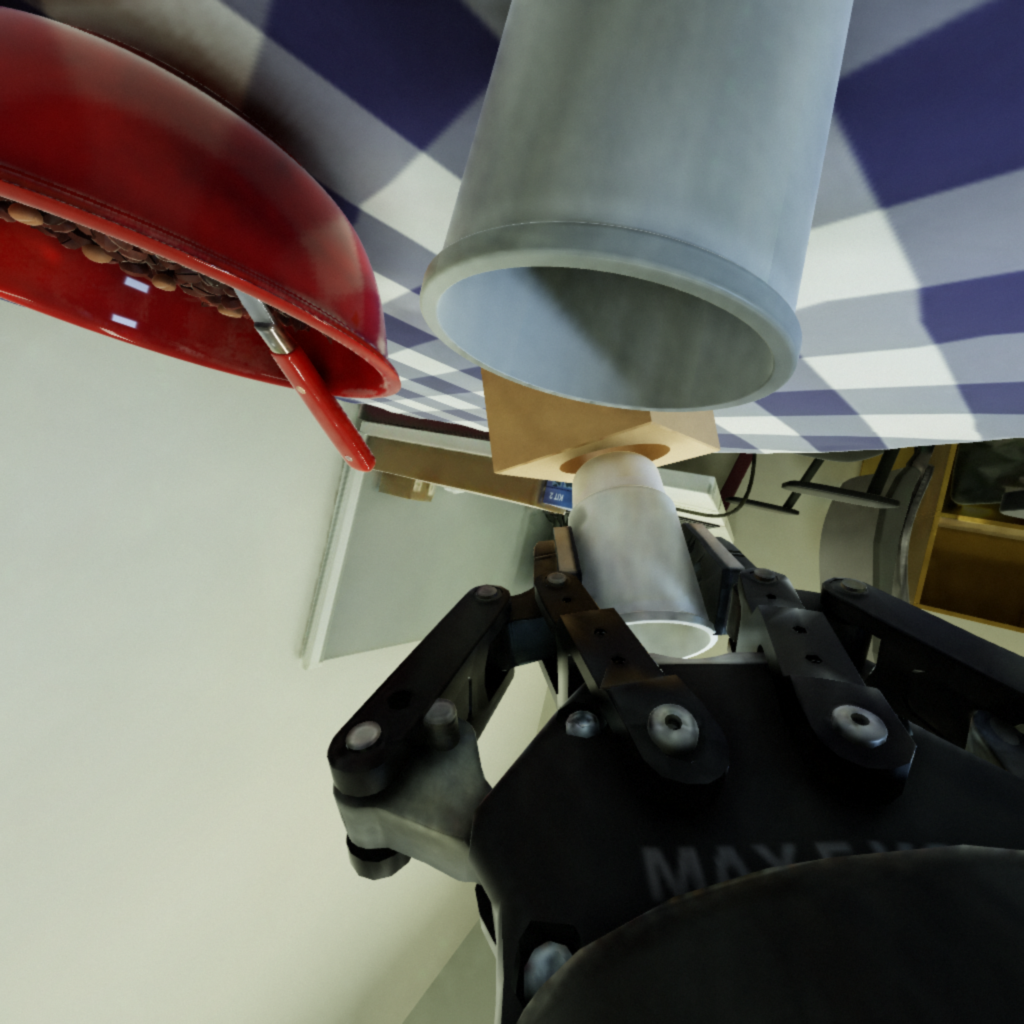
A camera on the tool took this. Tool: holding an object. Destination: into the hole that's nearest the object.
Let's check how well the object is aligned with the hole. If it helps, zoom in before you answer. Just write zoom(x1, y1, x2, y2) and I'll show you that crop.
zoom(450, 380, 730, 660)
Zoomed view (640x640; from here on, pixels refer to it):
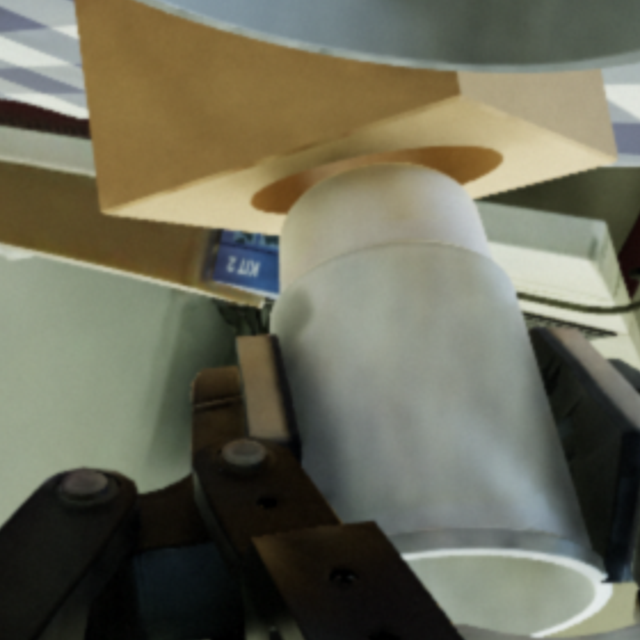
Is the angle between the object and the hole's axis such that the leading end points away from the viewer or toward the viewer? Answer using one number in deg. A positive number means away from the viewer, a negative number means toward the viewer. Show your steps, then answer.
If it were straight, the object would be seen about 79° from end-on
It's seen about 52° from end-on
Its back end leans 79 - 52 = 27° toward the viewer, so its leading end points away from the viewer
Answer: +27
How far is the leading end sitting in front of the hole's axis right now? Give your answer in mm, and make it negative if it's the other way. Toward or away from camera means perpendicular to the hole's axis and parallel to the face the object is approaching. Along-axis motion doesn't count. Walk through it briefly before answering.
Leading end at (374, 213), hole at (373, 183)
Gap along the axis ≈ 6.4 mm
Pushed straight in, it lands at (368, 177)
Its miss has a component of 7.1 px toward the viewer
Scale that way ≈ 1.21 px/mm
Offset = 7.1 / 1.21 = 5.9 mm
Answer: +5.9
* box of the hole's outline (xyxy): [251, 145, 502, 214]
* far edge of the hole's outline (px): (377, 206)
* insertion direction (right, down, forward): [-0.13, -0.98, 0.13]
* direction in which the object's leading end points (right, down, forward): [0.00, -0.83, 0.56]
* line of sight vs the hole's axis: 78 degrees
